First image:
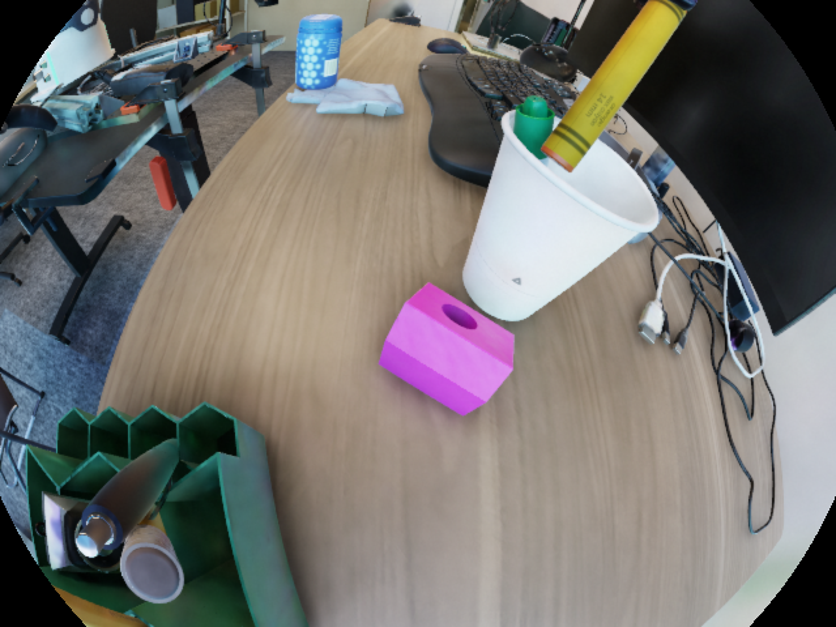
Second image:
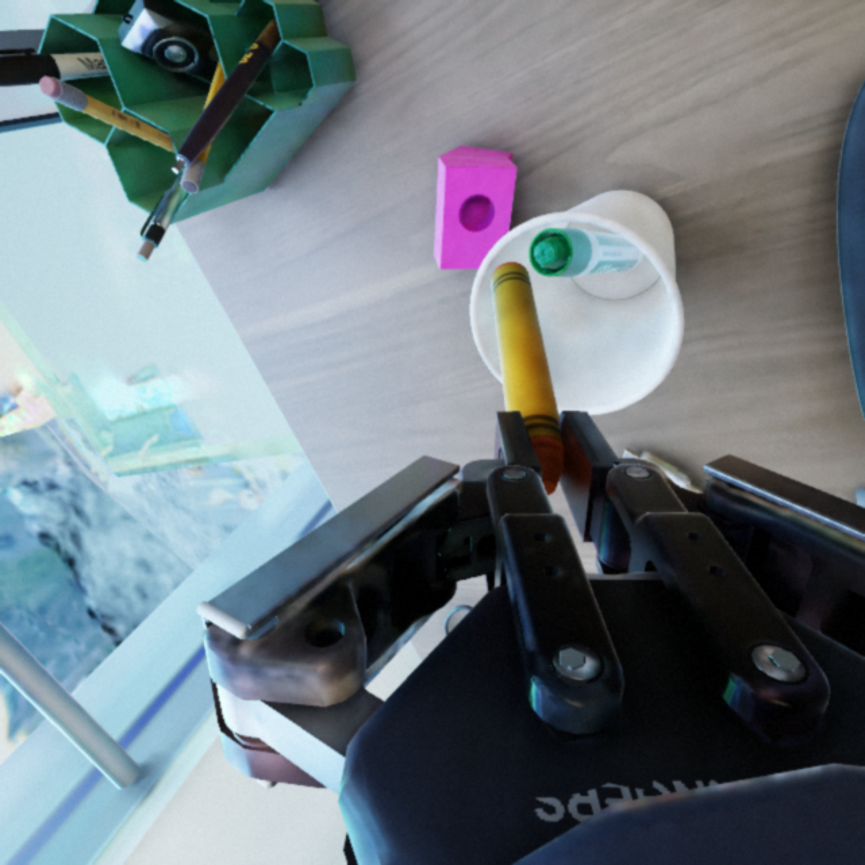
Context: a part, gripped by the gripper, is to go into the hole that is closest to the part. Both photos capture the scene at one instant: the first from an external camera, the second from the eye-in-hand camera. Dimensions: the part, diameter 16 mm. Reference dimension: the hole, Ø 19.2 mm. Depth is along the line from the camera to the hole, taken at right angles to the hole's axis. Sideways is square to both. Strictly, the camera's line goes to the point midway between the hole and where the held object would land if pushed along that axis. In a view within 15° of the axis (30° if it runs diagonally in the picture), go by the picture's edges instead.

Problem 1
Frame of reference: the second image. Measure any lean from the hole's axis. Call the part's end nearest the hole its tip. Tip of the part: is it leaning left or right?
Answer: Right.
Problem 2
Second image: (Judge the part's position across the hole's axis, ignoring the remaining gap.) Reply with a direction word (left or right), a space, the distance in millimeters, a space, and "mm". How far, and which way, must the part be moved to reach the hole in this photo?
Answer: right 3.1 mm
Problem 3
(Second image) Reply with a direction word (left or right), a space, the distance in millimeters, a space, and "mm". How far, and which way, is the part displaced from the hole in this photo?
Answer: left 3.1 mm
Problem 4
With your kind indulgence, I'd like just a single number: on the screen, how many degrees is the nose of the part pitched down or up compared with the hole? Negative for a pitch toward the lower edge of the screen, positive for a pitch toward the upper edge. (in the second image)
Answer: +6°
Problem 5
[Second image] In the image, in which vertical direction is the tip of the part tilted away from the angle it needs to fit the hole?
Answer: Up
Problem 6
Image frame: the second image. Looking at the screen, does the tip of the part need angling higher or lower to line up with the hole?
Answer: Lower
